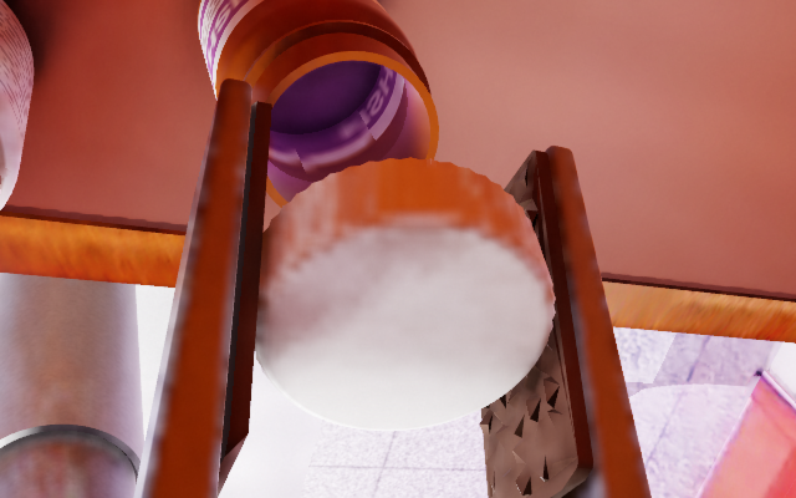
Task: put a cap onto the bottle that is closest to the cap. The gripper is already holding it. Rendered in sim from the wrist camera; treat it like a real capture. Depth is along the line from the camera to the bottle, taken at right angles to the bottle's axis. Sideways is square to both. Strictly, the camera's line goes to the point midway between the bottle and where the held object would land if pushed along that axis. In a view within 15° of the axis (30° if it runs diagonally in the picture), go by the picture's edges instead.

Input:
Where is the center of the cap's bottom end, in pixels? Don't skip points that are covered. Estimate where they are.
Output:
[396, 276]
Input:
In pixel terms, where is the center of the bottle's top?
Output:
[348, 143]
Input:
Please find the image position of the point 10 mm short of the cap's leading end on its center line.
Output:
[405, 332]
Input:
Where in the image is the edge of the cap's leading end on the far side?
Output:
[445, 364]
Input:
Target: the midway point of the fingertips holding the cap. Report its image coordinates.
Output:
[378, 176]
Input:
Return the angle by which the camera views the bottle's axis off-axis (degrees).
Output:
27
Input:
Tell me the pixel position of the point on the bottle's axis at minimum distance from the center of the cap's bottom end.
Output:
[414, 268]
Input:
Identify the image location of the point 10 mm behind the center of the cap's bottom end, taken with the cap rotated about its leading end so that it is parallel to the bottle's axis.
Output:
[418, 320]
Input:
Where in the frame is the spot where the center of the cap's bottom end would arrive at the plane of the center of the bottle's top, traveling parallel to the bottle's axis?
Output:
[333, 149]
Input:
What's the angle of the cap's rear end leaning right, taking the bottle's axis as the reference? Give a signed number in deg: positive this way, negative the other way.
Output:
-12
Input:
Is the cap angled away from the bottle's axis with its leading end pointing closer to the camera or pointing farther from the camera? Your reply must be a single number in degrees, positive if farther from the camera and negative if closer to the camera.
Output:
-5
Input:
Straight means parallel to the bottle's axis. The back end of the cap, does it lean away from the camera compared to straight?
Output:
Yes
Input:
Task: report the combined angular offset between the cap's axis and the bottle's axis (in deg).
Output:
13
